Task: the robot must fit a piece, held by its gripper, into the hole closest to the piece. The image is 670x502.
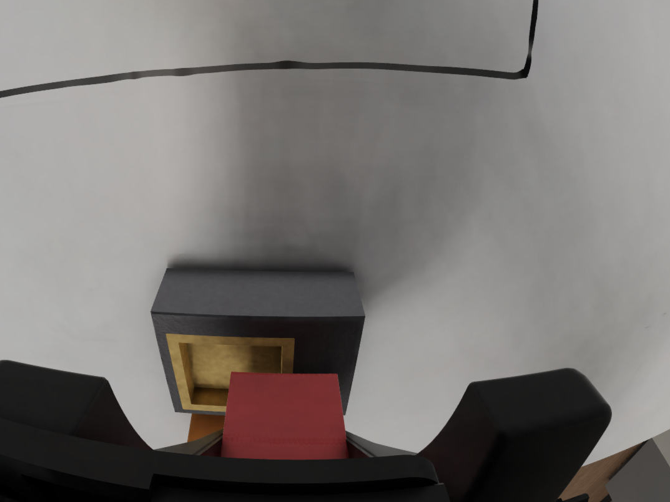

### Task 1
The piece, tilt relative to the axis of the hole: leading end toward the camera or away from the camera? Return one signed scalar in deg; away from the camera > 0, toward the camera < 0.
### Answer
3
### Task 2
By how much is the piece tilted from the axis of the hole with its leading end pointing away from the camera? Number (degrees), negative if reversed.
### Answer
3
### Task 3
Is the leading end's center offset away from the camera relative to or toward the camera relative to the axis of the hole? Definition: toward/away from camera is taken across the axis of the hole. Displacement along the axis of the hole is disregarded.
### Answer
toward
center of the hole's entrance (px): [232, 378]
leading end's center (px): [283, 405]
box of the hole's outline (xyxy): [178, 342, 282, 407]
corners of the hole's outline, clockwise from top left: [178, 342], [282, 346], [280, 407], [191, 404]
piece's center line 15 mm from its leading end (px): [283, 435]
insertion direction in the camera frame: [-0.04, -0.44, 0.90]
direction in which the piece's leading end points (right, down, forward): [-0.03, -0.40, 0.92]
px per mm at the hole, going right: 2.3
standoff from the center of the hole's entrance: 15.2 mm
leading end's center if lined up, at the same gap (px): [230, 406]
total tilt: 3 deg
